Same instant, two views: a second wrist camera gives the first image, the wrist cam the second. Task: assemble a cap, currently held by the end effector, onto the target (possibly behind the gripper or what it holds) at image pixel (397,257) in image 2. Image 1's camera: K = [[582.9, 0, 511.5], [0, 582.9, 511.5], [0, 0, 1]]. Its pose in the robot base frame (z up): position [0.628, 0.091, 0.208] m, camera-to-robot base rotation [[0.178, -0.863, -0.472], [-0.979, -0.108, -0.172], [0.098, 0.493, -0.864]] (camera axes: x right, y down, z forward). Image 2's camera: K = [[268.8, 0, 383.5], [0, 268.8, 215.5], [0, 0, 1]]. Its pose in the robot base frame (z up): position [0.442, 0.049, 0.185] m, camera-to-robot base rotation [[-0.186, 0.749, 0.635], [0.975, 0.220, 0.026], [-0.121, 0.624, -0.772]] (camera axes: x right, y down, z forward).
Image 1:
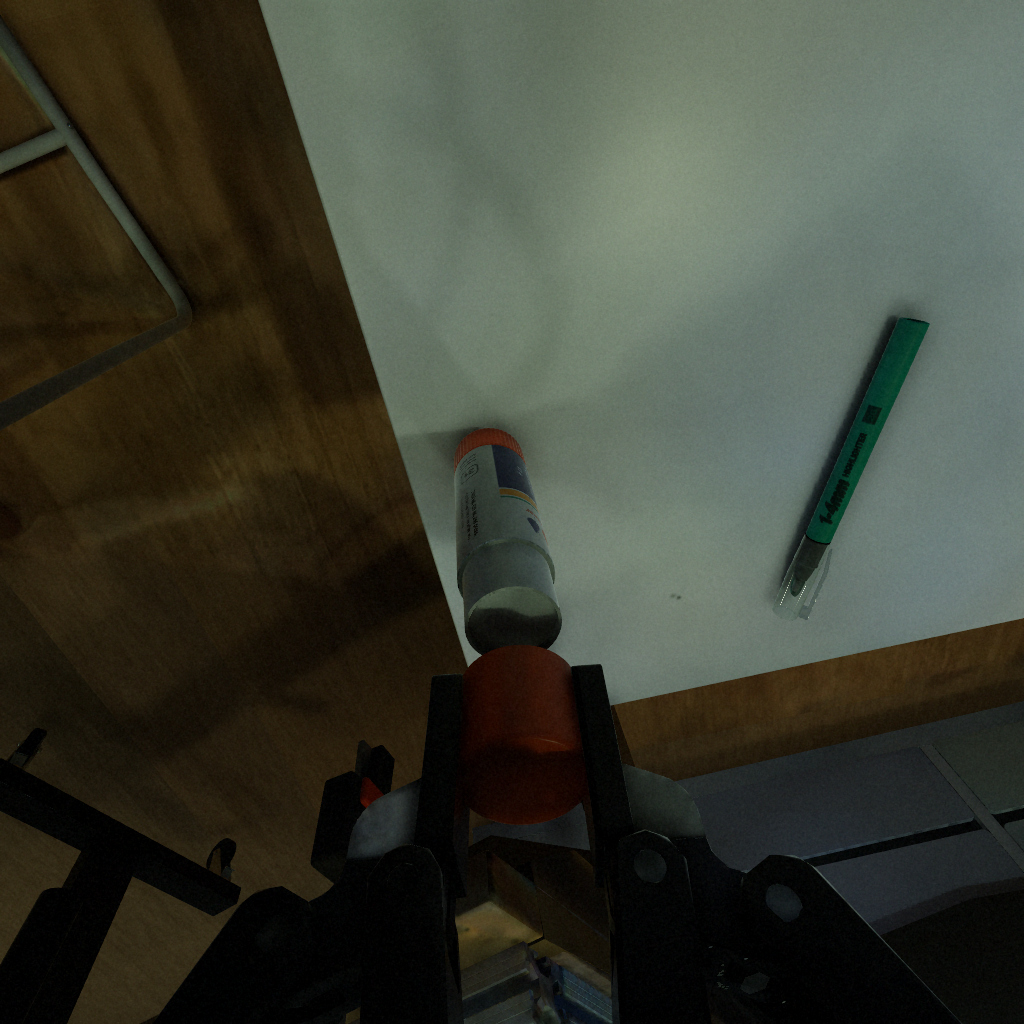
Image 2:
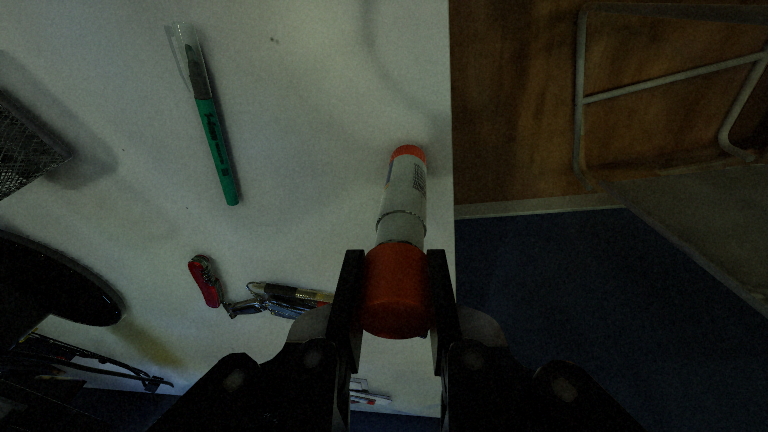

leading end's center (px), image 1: (518, 689)
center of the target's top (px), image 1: (513, 625)
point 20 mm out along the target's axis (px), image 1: (522, 687)
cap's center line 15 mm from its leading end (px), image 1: (521, 741)
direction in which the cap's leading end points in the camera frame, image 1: [-0.03, -0.47, 0.88]
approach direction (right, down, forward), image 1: [-0.10, -0.49, 0.86]
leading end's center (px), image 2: (396, 264)
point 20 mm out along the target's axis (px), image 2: (393, 293)
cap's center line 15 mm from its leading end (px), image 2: (395, 296)
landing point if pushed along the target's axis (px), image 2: (398, 244)
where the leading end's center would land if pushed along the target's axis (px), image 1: (513, 652)

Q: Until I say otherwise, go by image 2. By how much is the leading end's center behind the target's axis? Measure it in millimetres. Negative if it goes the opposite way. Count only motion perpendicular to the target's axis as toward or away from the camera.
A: -8.8

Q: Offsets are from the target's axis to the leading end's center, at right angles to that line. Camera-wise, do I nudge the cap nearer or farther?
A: farther

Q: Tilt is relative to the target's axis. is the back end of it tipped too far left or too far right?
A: right

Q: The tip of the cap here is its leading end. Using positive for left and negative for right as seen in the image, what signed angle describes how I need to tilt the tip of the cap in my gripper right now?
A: -4°

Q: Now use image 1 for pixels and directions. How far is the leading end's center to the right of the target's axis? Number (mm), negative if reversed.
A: -1.0

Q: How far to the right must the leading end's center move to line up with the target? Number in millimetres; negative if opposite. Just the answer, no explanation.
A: 1.0
